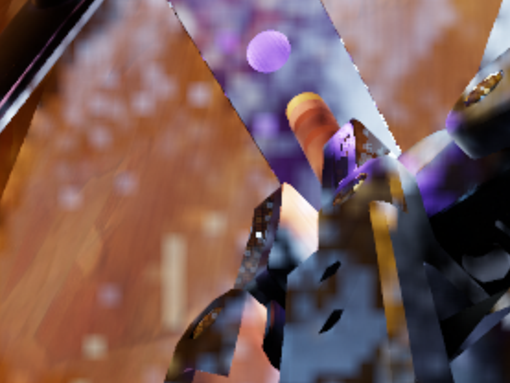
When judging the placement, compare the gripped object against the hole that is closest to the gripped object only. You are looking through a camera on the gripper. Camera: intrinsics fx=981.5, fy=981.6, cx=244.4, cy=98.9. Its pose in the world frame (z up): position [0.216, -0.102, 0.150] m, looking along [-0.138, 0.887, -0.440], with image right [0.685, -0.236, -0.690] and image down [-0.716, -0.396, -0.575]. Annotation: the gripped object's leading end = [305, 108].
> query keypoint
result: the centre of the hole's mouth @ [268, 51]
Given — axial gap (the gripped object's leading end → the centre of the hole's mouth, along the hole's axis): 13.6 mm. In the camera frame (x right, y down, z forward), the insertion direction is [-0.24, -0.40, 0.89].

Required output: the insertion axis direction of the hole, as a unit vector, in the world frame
[0.00, 1.00, 0.00]

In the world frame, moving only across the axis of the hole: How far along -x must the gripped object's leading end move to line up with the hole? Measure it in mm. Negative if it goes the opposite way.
-2.3

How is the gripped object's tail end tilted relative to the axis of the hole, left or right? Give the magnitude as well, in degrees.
1° right

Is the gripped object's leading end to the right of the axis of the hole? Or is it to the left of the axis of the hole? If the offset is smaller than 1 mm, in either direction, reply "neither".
Right

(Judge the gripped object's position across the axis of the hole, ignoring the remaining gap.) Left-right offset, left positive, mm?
-3.6 mm

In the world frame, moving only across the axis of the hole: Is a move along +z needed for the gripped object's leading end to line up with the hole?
Yes

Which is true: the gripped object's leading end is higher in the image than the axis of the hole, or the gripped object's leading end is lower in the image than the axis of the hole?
Lower

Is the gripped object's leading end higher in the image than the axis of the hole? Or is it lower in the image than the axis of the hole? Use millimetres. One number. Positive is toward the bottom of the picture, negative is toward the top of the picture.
6.8

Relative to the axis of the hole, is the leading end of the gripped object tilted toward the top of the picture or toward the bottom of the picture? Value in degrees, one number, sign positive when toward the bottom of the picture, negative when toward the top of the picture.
-8

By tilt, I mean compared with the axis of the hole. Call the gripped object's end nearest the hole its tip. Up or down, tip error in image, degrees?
Up 8°

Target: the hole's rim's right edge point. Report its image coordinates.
[290, 49]

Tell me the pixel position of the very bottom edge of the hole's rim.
[268, 72]

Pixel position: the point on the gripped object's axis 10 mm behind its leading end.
[321, 137]

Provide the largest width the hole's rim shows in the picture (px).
45

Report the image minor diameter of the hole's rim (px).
40

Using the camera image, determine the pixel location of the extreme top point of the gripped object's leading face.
[306, 91]

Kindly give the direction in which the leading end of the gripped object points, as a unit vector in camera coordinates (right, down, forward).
[-0.24, -0.52, 0.82]

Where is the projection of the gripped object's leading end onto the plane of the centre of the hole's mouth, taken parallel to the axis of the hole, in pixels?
[285, 81]

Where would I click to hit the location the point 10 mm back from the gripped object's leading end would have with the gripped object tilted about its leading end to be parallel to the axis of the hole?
[320, 131]
